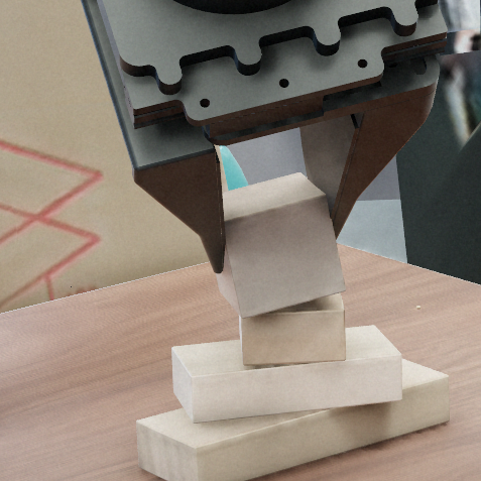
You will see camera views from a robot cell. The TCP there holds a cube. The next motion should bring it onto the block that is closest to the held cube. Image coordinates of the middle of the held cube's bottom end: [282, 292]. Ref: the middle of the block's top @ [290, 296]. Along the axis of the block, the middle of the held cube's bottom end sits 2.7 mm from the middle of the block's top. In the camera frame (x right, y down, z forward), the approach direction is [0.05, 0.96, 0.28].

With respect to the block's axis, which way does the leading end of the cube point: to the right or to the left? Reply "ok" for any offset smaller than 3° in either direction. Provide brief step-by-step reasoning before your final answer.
Leading end at [282, 292]
20 mm back along its center line: [268, 224]
If it were straight, that would be at [279, 222]
The difference has a component of 11.6 px to the left
At about 3.64 px/mm, that's 11.6 / 3.64 = 3.2 mm
Its rear end leans asin(3.2 / 20) = 9° that way, so its leading end points to the right
So: right
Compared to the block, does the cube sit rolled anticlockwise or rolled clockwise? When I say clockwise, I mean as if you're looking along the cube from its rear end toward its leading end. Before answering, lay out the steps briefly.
Across its leading end, its midline runs from [230, 306] to [333, 278]
Matched to the block, that would run from [228, 303] to [335, 281]
So it's rolled about 11° anticlockwise
So: anticlockwise
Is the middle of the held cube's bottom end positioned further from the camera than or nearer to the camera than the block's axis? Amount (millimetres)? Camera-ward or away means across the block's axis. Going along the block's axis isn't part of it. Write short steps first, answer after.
Leading end at [282, 292], block at [290, 296]
Gap along the axis ≈ 2.7 mm
Pushed straight on, it lands at [282, 301]
Its miss has a component of 4.5 px nearer to the camera
Scale that way ≈ 1.04 px/mm
Offset = 4.5 / 1.04 = 4.3 mm
So: 4.3 mm nearer
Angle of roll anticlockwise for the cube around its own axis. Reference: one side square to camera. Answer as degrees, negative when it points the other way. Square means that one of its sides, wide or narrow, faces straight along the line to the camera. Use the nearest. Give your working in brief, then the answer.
Across its leading end, its midline runs from [230, 306] to [333, 278]
Square to the camera, that would run from [228, 303] to [335, 281]
So it's rolled about 11° anticlockwise
So: 11
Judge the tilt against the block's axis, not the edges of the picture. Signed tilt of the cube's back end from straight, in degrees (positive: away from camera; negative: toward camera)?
-2°
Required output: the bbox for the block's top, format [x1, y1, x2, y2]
[236, 279, 345, 314]
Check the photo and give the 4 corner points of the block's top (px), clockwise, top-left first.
[236, 284], [337, 279], [345, 309], [240, 314]
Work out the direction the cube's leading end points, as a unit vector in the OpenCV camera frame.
[0.20, 0.93, 0.30]
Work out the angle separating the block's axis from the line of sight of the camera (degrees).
73
